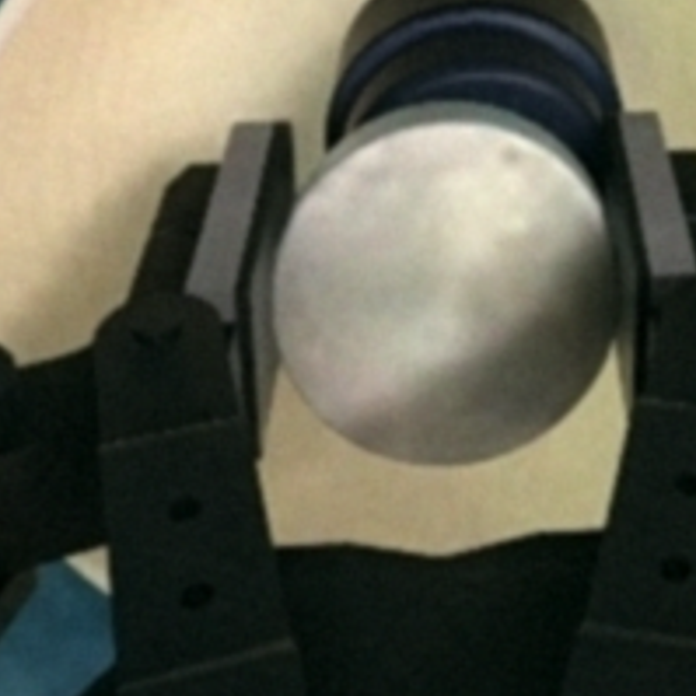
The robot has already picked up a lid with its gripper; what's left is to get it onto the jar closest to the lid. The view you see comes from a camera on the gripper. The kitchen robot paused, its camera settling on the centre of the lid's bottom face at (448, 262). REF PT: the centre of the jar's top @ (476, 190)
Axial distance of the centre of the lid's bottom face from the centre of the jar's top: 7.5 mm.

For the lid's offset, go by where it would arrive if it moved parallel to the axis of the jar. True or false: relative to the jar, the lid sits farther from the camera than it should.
True
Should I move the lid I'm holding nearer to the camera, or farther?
I should move it nearer.
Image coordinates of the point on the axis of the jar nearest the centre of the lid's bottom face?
(477, 223)
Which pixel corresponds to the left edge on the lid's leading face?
(281, 265)
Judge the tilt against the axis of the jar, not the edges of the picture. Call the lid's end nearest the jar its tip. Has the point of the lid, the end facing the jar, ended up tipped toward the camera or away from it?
Away from it
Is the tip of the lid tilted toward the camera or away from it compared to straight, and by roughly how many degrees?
Away from the camera, 15.6°
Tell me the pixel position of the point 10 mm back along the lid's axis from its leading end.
(447, 289)
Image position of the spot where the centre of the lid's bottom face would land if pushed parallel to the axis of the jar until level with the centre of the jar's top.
(449, 229)
